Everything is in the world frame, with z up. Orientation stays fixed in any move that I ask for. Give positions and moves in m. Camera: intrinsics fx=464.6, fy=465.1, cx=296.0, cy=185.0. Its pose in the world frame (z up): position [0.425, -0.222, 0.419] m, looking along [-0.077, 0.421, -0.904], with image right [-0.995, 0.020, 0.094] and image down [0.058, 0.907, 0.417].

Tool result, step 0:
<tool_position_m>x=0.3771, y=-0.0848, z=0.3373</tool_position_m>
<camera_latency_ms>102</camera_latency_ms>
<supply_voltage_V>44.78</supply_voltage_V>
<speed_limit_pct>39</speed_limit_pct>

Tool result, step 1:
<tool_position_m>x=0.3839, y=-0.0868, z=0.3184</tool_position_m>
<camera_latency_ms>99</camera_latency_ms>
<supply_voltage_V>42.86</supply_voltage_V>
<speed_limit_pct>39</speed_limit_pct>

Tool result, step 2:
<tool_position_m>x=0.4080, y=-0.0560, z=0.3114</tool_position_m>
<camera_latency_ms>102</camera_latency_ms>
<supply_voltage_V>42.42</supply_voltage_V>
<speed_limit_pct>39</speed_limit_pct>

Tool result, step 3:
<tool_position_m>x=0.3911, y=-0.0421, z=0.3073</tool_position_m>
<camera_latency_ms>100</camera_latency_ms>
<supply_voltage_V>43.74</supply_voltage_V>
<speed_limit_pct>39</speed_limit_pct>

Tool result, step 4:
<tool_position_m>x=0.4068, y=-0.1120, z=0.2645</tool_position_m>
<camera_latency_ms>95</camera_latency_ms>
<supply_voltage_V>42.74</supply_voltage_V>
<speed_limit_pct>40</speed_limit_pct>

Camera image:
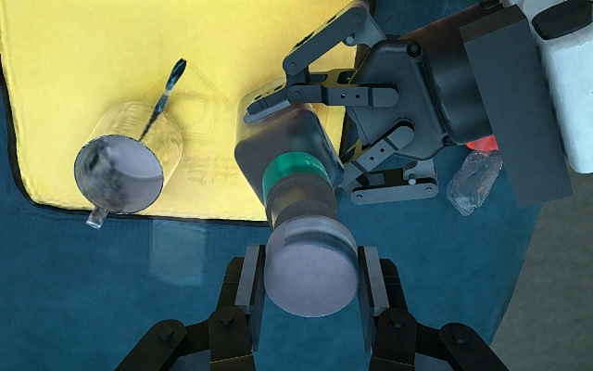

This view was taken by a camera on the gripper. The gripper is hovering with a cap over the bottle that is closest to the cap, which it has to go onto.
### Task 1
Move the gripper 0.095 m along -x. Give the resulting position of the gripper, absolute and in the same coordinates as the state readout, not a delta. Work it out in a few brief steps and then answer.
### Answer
Now at x=0.4068, y=-0.1120, z=0.2645
Move by x=-0.0950, y=0.0000, z=0.0000
x: 0.4068 - 0.0950 = 0.3118
y: -0.1120 + 0.0000 = -0.1120
z: 0.2645 + 0.0000 = 0.2645
Answer: x=0.3118, y=-0.1120, z=0.2645
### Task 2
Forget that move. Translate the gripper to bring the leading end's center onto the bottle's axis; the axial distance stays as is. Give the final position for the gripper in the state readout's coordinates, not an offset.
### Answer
x=0.4064, y=-0.1114, z=0.2645
